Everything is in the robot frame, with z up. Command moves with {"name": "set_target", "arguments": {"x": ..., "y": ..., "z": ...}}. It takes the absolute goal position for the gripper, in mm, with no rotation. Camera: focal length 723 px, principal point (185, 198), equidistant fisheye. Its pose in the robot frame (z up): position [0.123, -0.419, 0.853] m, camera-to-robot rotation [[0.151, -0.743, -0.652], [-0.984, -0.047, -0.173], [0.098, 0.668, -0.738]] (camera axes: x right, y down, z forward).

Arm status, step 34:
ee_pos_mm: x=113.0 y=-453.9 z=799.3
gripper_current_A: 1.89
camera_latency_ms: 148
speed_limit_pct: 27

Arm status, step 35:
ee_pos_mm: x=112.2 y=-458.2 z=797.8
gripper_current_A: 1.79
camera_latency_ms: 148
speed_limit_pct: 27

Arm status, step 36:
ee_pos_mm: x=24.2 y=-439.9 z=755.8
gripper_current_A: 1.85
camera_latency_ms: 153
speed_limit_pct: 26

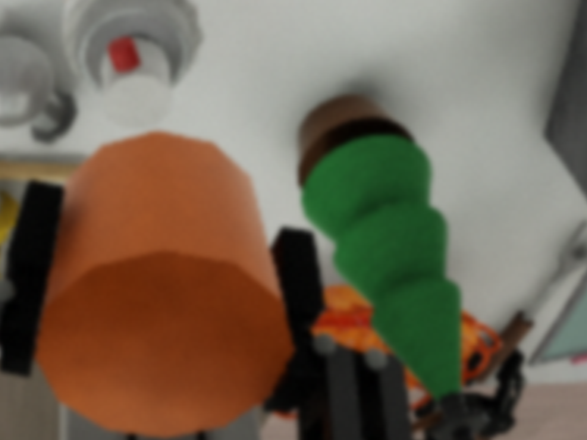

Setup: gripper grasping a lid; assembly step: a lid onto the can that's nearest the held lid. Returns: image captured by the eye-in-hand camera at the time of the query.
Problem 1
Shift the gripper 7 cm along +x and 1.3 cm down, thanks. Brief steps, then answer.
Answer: Now at x=24.2 y=-439.9 z=755.8
Move by x=70.0 y=0.0 z=-13.0
x: 24.2 + 70.0 = 94.2
y: -439.9 + 0.0 = -439.9
z: 755.8 - 13.0 = 742.8
Answer: {"name": "set_target", "arguments": {"x": 94.2, "y": -439.9, "z": 742.8}}
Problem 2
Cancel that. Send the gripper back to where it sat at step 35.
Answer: {"name": "set_target", "arguments": {"x": 112.2, "y": -458.2, "z": 797.8}}
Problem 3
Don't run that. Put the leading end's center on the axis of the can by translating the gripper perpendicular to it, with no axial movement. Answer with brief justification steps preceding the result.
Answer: Now at x=24.2 y=-439.9 z=755.8
Move by x=-4.2 y=1.6 z=0.0
x: 24.2 - 4.2 = 20.0
y: -439.9 + 1.6 = -438.3
z: 755.8 + 0.0 = 755.8
Answer: {"name": "set_target", "arguments": {"x": 20.0, "y": -438.3, "z": 755.8}}
